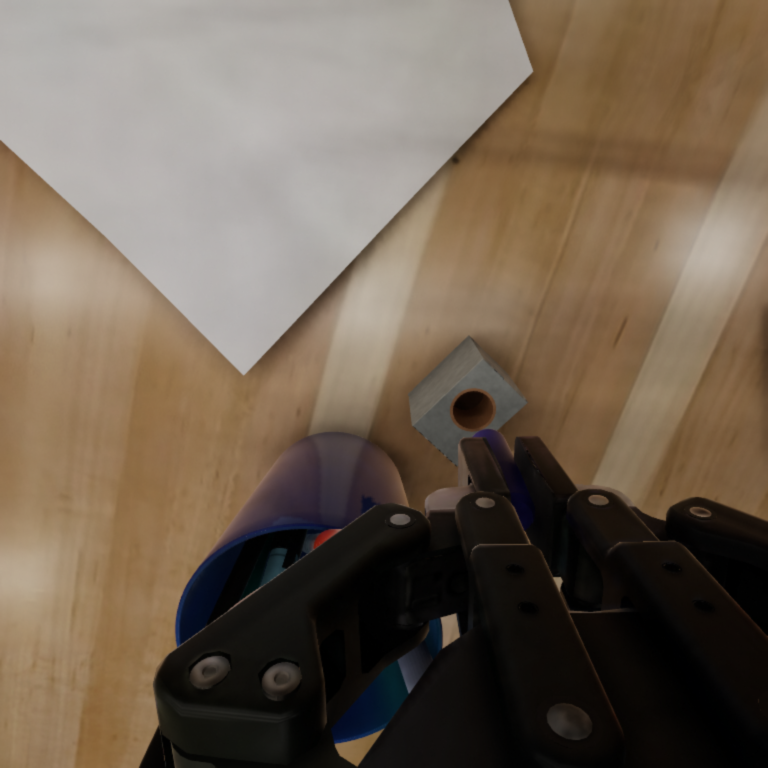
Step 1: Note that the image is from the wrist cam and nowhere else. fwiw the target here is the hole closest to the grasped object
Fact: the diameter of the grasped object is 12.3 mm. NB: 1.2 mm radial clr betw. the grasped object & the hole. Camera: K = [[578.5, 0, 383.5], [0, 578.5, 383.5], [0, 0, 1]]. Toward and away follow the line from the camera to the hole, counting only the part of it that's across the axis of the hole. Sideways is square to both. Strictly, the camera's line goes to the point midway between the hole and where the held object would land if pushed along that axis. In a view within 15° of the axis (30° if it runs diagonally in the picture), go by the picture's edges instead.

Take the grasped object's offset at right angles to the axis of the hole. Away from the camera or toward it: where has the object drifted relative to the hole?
Away from it
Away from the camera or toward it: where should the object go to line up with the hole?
Toward it
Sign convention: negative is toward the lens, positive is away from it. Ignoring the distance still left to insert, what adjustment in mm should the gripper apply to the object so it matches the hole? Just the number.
-2
